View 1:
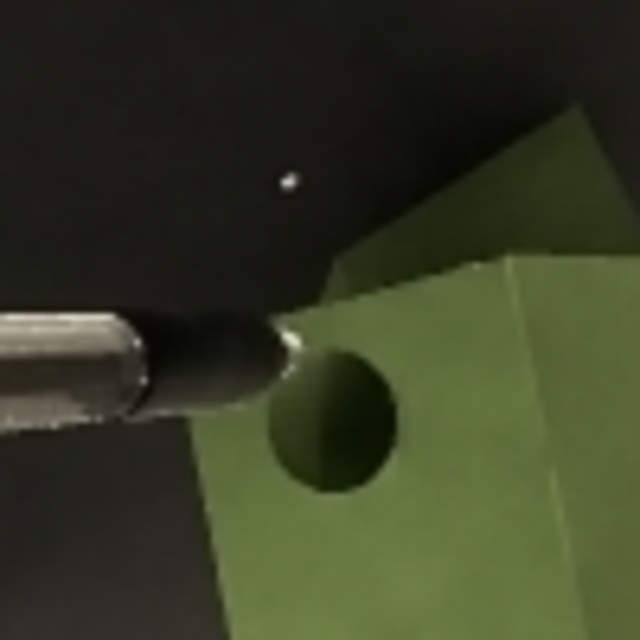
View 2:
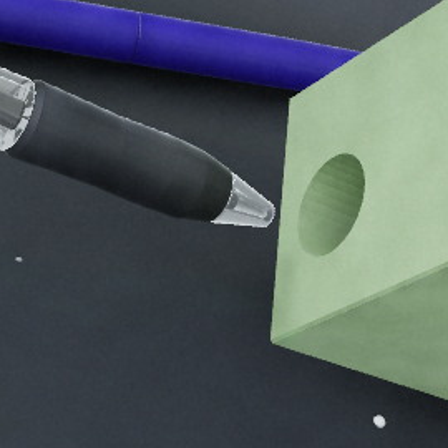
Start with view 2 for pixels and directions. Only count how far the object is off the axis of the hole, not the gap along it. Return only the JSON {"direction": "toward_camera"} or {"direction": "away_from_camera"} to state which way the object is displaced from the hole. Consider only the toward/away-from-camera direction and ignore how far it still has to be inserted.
{"direction": "away_from_camera"}
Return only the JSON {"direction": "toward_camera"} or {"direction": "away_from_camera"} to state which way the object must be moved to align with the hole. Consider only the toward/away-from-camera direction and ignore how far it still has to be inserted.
{"direction": "toward_camera"}
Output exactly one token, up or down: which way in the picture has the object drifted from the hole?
down
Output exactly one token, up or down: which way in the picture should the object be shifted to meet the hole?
up
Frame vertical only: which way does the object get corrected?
Toward the top
